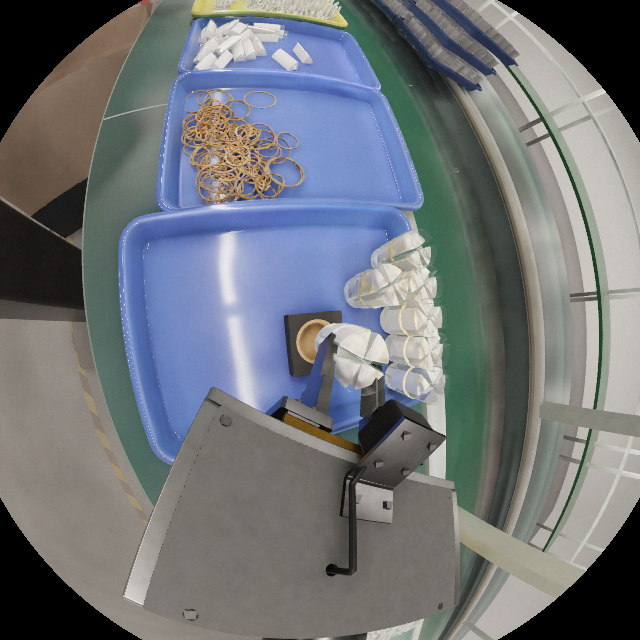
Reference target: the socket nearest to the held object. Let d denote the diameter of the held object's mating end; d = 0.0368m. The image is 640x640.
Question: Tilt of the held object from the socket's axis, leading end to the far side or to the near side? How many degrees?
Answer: Far side, 6°
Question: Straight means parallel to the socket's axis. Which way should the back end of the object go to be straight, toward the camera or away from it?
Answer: Away from the camera, by 6°.
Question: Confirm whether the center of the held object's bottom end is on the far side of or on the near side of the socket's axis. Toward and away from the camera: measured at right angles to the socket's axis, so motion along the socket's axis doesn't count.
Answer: Far side
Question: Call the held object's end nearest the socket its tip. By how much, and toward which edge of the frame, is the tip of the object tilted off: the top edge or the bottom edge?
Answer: 7° toward the top edge
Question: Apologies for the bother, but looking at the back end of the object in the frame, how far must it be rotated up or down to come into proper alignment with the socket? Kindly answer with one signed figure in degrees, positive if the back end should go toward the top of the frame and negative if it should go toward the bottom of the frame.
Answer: +7°
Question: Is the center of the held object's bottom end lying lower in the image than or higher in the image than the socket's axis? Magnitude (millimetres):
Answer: Higher, 1.1 mm
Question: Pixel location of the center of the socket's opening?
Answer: (318, 341)
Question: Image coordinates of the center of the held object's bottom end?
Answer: (334, 343)
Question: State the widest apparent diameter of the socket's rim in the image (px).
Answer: 39 px
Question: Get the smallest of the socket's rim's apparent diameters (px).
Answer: 36 px
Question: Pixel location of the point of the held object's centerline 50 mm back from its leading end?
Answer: (353, 354)
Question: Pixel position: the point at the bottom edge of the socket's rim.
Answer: (315, 361)
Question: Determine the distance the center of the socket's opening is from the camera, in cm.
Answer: 25.9 cm
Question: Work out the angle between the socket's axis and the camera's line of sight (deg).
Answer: 20°
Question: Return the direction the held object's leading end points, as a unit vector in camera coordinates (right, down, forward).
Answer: [-0.23, -0.08, 0.97]
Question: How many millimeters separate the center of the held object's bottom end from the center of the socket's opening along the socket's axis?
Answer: Can't tell exactly at this size: about 13 to 40 mm. A closer look would settle it.
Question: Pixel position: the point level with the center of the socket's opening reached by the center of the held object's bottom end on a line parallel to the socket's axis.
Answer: (321, 341)
